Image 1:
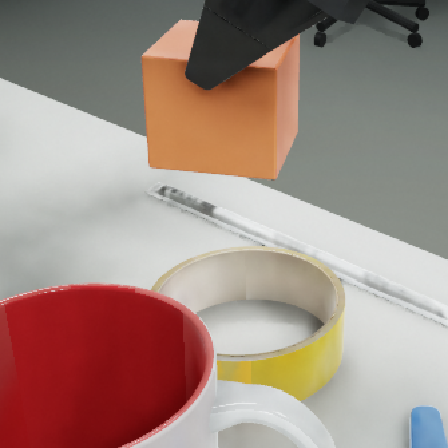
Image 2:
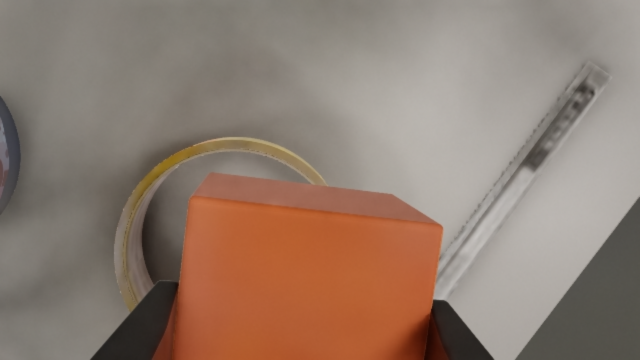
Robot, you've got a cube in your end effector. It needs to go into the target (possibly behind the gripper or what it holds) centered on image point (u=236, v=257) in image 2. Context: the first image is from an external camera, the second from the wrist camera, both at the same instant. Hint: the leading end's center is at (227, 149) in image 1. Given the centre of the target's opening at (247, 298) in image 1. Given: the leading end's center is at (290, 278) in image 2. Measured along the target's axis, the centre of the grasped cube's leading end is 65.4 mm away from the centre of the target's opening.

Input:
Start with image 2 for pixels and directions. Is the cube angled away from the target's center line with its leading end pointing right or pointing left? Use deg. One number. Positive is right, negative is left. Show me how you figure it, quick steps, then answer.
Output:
Leading end at (290, 278)
30 mm back along its center line: (297, 313)
If it were straight, that would be at (295, 313)
The difference has a component of 2.0 px right
At about 4.47 px/mm, that's 2.0 / 4.47 = 0.4 mm
Its rear end leans asin(0.4 / 30) = 1° that way, so its leading end points left
Final answer: -1
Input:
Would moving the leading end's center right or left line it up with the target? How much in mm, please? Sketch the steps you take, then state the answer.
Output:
Leading end at (290, 278), target at (236, 257)
Gap along the axis ≈ 65.4 mm
Pushed straight in, it lands at (284, 231)
Its miss has a component of 48.3 px right
Scale that way ≈ 2.71 px/mm
Offset = 48.3 / 2.71 = 17.8 mm
Final answer: 17.8 mm left
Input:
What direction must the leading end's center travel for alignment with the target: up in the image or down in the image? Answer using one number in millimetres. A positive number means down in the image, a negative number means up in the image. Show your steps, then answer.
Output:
Leading end at (290, 278), target at (236, 257)
Gap along the axis ≈ 65.4 mm
Pushed straight in, it lands at (284, 231)
Its miss has a component of 25.3 px up in the image
Scale that way ≈ 2.65 px/mm
Offset = 25.3 / 2.65 = 9.5 mm
Final answer: 9.5
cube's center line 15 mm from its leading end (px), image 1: (226, 117)
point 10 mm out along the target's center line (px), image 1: (247, 280)
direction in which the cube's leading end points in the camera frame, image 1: [-0.09, 0.88, 0.47]
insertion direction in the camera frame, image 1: [-0.09, 0.87, 0.48]
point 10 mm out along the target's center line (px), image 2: (234, 264)
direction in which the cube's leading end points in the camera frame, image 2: [-0.10, -0.11, 0.99]
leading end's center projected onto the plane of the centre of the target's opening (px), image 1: (230, 276)
